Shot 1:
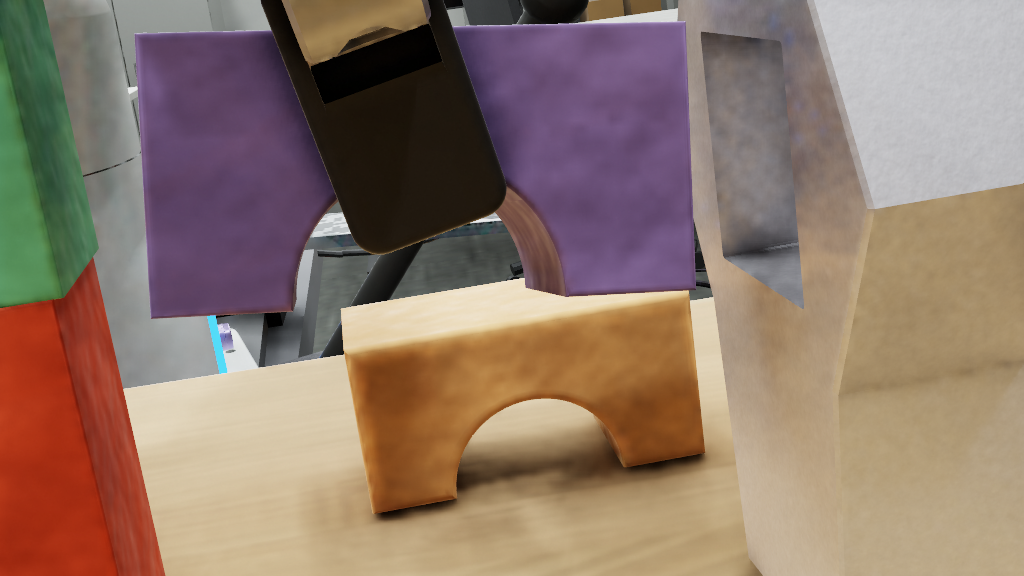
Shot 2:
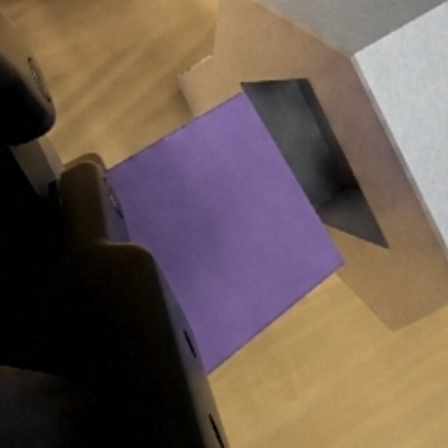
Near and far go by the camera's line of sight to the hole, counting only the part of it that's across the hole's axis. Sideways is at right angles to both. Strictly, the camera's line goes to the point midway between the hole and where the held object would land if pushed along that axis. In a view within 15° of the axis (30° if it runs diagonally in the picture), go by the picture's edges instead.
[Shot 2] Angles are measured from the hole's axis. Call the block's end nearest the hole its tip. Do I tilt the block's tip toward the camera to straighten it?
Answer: Yes.
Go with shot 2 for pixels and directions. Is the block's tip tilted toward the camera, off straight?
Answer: No.
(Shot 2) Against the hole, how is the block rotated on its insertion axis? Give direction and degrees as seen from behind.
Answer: Anticlockwise 10.8°
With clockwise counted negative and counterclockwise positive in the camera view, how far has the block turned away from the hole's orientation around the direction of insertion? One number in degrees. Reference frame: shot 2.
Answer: +10.8°
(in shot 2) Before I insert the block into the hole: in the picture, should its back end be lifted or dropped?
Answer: Lifted
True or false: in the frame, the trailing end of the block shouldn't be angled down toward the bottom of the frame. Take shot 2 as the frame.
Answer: True
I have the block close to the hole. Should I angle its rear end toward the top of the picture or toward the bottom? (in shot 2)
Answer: Top
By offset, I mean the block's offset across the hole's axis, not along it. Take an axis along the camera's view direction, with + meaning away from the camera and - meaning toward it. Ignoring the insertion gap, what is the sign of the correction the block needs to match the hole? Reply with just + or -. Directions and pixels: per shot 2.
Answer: +
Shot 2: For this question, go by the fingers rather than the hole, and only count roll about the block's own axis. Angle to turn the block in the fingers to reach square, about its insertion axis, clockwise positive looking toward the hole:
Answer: +13.7°
